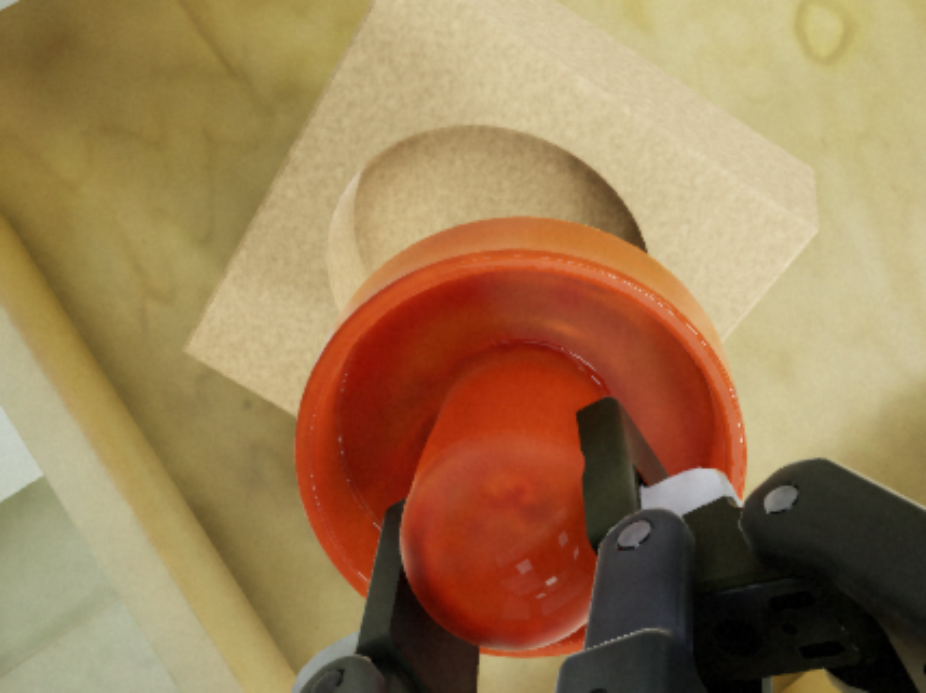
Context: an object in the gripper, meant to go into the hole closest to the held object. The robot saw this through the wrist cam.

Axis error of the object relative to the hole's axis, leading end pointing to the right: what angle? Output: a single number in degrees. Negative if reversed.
-4

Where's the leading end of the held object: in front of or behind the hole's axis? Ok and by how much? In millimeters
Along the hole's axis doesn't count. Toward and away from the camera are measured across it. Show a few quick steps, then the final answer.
Leading end at (524, 415), hole at (486, 280)
Gap along the axis ≈ 62.0 mm
Pushed straight in, it lands at (572, 255)
Its miss has a component of 52.1 px toward the viewer
Scale that way ≈ 3.83 px/mm
Offset = 52.1 / 3.83 = 13.6 mm
=> in front, 13.6 mm

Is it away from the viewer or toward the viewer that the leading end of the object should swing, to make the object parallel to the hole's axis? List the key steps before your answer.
Leading end at (524, 415)
50 mm back along its center line: (509, 567)
If it were straight, that would be at (464, 616)
The difference has a component of 54.6 px toward the viewer
At about 5.18 px/mm, that's 54.6 / 5.18 = 10.5 mm
Its back end leans asin(10.5 / 50) = 12° that way, so its leading end points away from the viewer
=> toward

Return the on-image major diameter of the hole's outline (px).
331 px

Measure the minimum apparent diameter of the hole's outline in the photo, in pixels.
283 px

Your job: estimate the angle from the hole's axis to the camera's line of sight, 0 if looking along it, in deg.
31°

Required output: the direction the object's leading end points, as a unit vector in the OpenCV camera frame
[0.02, -0.32, 0.95]

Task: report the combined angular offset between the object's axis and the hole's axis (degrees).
13°
